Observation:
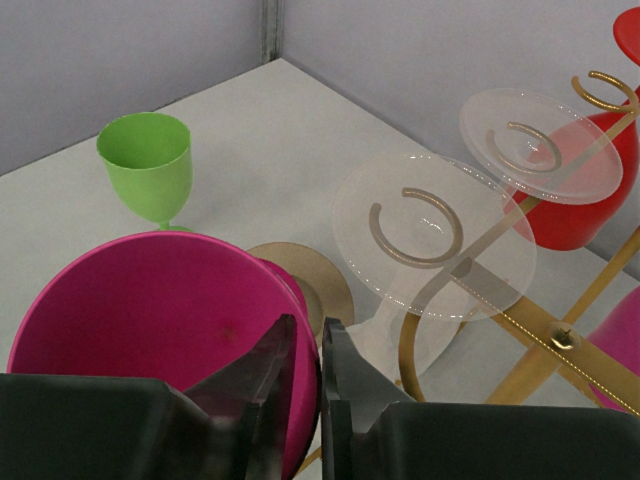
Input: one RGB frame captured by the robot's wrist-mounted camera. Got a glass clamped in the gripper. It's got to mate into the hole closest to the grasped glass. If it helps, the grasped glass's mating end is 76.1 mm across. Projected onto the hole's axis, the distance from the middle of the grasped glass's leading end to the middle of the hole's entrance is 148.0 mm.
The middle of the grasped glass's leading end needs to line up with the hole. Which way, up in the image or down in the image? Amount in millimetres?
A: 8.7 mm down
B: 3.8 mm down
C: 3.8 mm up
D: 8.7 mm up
A
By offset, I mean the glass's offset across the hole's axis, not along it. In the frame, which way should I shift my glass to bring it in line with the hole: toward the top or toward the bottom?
bottom
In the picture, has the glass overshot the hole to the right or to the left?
It has overshot to the left.
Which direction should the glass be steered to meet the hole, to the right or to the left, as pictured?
It should be steered to the right.
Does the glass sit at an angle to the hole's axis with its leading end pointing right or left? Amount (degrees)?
0.7 degrees left
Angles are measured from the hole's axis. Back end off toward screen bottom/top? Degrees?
Toward screen bottom, 1.7°
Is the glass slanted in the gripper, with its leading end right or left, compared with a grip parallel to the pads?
left
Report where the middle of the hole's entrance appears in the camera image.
(280, 315)
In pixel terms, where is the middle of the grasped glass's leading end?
(246, 318)
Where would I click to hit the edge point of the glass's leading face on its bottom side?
(245, 380)
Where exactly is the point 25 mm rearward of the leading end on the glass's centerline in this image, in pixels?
(240, 323)
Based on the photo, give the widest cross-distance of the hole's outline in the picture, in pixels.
85
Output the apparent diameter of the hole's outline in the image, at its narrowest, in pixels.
84
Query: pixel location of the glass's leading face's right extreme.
(307, 318)
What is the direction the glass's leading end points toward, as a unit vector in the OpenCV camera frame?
[-0.02, 0.06, 1.00]
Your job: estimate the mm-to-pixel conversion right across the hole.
1.1
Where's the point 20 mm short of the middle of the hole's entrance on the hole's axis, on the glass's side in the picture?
(279, 317)
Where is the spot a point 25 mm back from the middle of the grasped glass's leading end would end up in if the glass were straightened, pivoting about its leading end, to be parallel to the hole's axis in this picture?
(239, 321)
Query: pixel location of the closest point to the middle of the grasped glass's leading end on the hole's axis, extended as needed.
(263, 332)
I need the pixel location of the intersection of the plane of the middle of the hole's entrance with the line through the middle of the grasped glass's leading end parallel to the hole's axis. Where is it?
(269, 305)
